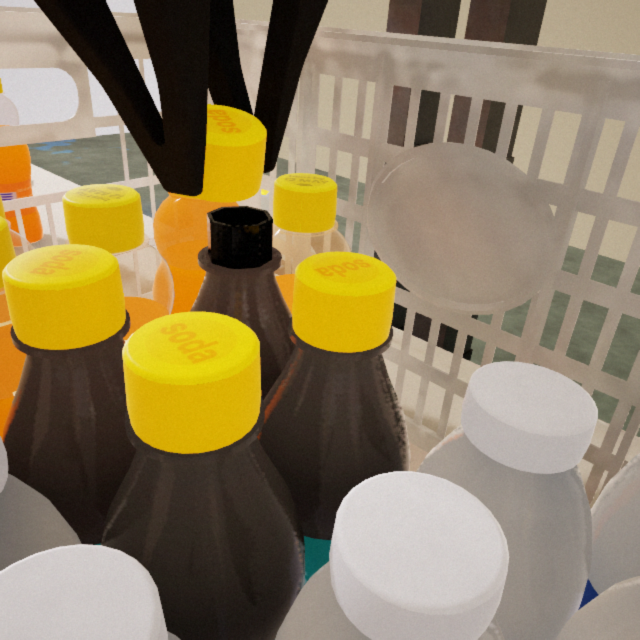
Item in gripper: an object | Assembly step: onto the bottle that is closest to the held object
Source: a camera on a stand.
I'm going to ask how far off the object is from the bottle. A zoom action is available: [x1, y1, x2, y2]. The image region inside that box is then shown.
[80, 80, 320, 320]
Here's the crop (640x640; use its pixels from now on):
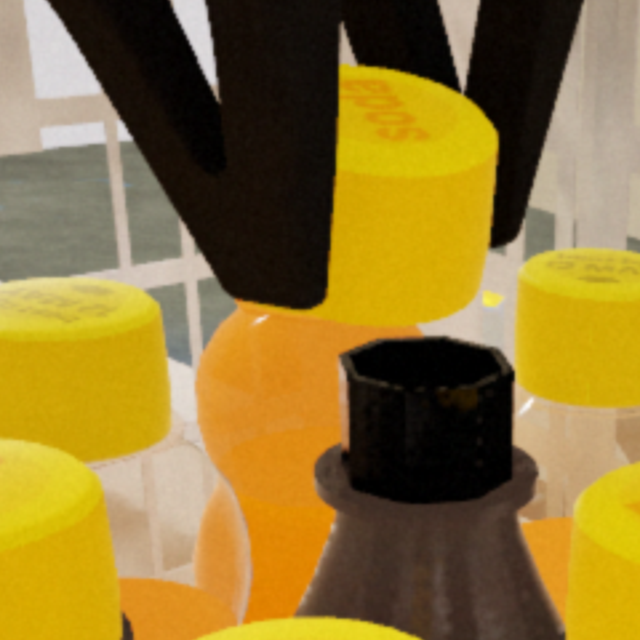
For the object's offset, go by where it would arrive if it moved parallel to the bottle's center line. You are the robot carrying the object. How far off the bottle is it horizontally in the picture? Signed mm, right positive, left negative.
-7.3 mm
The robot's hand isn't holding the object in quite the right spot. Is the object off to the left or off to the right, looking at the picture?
It's off to the left.
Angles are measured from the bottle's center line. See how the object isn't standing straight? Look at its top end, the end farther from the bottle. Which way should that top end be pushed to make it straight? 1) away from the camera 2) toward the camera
1
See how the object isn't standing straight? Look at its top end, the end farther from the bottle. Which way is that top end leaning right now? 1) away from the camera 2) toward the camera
2
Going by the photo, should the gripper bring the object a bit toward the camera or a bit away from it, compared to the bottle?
A bit away from the camera, 10.6 mm.
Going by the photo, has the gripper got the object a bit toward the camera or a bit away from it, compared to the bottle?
A bit toward the camera, 10.6 mm.
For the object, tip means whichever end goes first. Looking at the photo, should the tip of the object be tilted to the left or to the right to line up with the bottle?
To the right.
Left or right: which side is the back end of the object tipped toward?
Right
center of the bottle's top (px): (425, 362)
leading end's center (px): (364, 266)
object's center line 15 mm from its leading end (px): (372, 144)
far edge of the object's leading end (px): (367, 214)
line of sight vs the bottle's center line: 71°
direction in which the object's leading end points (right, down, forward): [-0.18, 0.75, 0.64]
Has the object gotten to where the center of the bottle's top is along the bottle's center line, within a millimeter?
no
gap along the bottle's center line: 15.2 mm
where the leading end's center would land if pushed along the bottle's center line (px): (367, 389)
